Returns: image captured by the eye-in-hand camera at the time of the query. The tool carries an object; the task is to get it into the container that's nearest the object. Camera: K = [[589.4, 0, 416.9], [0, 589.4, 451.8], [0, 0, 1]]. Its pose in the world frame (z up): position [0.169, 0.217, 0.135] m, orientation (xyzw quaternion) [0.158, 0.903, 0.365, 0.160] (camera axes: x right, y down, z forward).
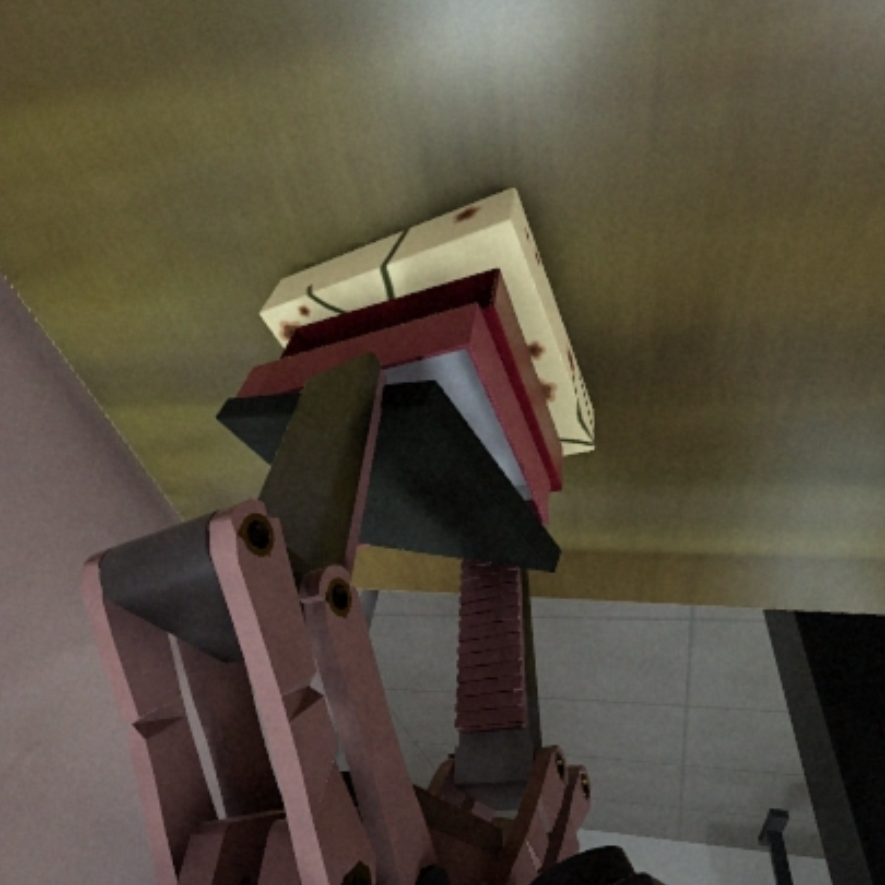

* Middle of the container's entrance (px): (395, 467)
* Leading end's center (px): (393, 473)
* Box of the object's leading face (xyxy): [227, 377, 563, 550]
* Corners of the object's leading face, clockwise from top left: (227, 397), (436, 377), (563, 550), (369, 526)
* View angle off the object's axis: 66°
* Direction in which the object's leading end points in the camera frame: [0.38, -0.81, 0.45]
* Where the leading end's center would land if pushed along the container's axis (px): (404, 433)
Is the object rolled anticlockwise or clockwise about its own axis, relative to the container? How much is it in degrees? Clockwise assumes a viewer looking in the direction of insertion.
5° anticlockwise
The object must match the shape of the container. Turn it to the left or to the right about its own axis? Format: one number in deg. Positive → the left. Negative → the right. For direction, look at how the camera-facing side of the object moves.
-5
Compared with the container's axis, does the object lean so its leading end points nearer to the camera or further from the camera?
Nearer
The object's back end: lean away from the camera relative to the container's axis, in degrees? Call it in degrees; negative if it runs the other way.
16
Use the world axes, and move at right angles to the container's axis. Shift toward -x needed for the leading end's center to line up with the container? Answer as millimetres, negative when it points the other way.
-10
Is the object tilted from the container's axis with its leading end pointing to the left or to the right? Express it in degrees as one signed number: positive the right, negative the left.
10
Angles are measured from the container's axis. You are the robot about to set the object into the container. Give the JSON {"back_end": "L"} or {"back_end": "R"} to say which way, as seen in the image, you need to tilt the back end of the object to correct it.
{"back_end": "R"}
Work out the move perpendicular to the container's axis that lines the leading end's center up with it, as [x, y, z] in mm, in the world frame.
[10.1, 14.0, 0.0]
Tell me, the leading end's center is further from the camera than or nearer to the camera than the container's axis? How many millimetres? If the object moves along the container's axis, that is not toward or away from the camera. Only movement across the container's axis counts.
17 mm nearer
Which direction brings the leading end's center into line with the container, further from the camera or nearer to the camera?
Further
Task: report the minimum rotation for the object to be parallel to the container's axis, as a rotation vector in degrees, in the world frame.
[7, -17, 0]
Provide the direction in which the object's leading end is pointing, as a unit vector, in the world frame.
[-0.30, -0.12, -0.95]
